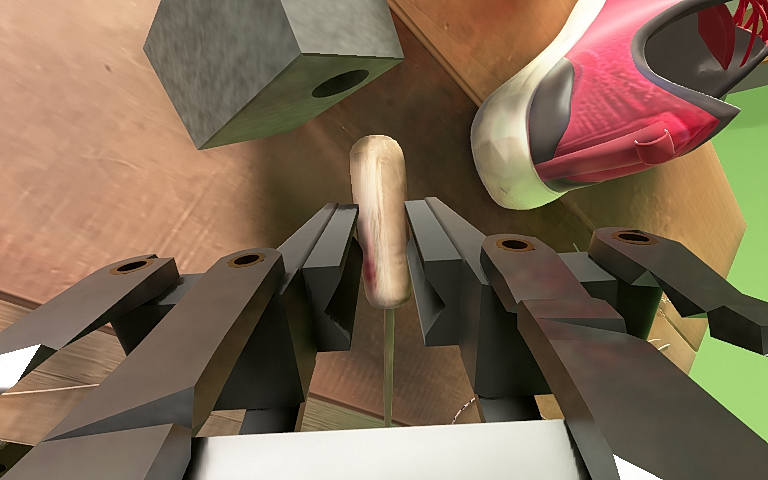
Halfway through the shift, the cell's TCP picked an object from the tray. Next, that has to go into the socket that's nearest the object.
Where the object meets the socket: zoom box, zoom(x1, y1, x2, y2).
zoom(290, 0, 680, 390)
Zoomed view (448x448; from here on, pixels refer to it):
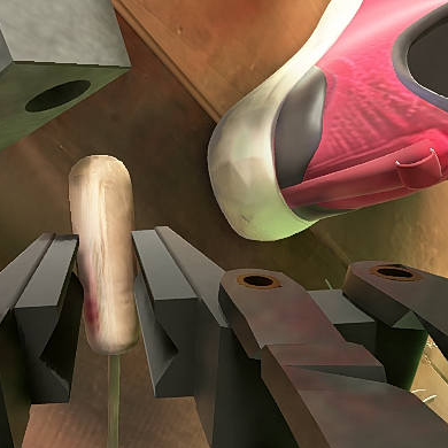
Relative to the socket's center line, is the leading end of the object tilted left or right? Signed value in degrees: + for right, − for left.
15.3
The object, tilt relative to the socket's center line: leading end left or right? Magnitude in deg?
Right, 15.3°
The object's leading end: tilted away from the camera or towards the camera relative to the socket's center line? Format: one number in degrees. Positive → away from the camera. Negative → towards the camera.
4.2
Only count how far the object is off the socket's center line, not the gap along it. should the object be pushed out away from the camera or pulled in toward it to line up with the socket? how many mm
pushed out away from the camera, 9.5 mm
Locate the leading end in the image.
[96, 156]
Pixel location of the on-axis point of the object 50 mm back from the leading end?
[110, 300]
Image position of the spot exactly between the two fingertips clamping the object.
[107, 265]
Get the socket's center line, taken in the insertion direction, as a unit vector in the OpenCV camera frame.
[-0.35, -0.90, -0.27]
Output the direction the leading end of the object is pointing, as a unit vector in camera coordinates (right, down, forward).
[-0.09, -0.97, -0.21]
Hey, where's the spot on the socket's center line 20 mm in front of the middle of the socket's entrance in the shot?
[79, 155]
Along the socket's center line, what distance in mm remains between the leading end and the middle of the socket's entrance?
23.2 mm
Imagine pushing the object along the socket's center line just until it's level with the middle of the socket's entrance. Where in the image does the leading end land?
[69, 83]
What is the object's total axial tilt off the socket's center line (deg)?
15.9°
